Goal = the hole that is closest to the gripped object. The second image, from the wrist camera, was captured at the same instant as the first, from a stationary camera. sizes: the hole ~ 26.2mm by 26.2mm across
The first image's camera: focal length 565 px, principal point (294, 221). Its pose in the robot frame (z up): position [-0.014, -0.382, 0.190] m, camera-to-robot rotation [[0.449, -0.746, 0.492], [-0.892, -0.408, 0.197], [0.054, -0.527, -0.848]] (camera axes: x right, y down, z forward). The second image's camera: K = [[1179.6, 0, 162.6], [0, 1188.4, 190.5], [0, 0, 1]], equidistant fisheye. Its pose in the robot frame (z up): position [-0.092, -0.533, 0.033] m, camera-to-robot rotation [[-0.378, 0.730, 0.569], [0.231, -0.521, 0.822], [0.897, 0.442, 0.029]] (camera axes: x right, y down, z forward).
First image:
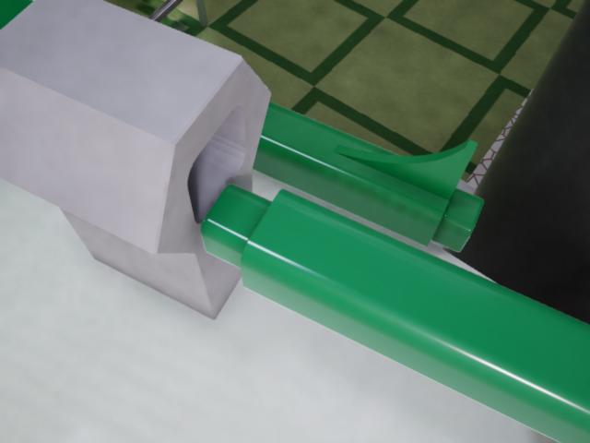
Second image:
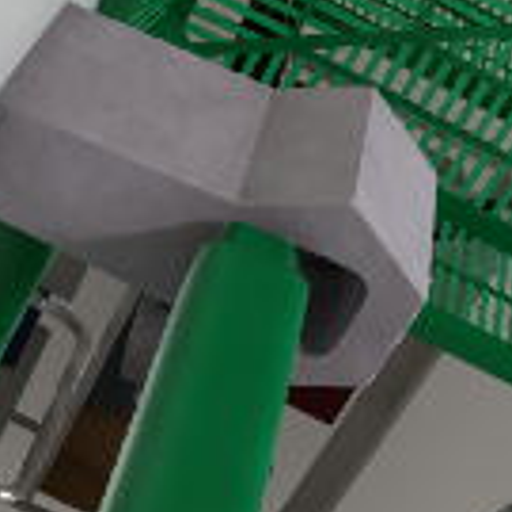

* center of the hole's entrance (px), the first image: (219, 166)
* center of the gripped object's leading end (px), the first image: (217, 217)
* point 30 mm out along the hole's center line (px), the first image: (327, 214)
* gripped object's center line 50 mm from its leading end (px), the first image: (392, 299)
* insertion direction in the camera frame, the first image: [-0.89, -0.41, 0.20]
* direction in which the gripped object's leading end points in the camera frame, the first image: [-0.89, -0.41, 0.20]
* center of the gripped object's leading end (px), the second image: (252, 257)
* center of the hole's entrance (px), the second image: (295, 300)
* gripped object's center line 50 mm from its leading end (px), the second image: (205, 420)
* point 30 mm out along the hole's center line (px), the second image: (273, 392)
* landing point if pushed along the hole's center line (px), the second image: (254, 251)
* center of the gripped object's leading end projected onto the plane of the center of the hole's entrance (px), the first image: (209, 213)
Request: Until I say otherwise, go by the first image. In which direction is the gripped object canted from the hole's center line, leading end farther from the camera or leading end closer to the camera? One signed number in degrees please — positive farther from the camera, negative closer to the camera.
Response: 0
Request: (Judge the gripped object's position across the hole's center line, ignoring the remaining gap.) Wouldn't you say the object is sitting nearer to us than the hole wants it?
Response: No
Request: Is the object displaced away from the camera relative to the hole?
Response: Yes
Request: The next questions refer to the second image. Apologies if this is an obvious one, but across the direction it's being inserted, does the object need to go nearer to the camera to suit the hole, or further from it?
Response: further
